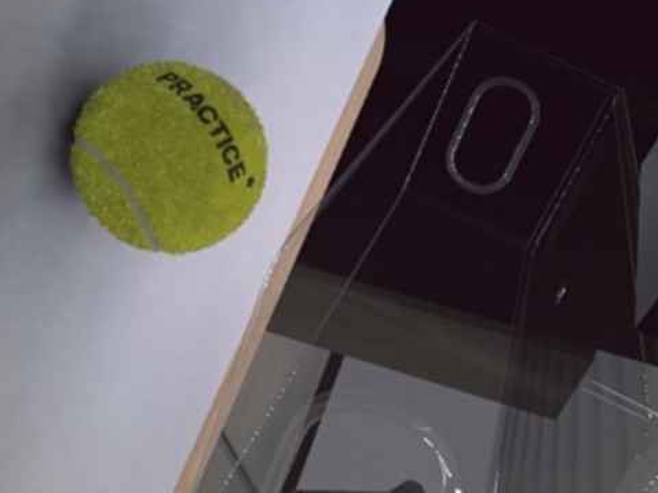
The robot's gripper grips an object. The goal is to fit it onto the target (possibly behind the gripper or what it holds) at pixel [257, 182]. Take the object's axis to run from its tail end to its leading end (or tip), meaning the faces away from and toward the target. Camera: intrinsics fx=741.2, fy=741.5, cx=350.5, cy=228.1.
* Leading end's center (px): [370, 207]
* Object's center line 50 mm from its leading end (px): [504, 269]
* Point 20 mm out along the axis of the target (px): [311, 197]
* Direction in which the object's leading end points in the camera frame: [-0.90, -0.42, 0.10]
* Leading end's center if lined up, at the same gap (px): [362, 210]
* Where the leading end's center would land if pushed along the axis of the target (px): [268, 181]

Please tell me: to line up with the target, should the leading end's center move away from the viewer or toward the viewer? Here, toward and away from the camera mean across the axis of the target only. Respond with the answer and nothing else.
Toward

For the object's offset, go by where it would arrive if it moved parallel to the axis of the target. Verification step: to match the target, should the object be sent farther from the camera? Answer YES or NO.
NO

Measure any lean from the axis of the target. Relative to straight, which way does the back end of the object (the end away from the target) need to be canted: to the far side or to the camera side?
Camera side

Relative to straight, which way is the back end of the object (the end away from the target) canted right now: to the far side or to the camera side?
Far side

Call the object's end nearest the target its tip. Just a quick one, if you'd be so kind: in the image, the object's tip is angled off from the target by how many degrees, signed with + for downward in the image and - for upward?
-10°

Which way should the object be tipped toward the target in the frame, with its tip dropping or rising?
dropping

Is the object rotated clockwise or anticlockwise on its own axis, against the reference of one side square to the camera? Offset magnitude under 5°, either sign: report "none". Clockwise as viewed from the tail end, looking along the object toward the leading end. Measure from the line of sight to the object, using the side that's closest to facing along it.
Anticlockwise
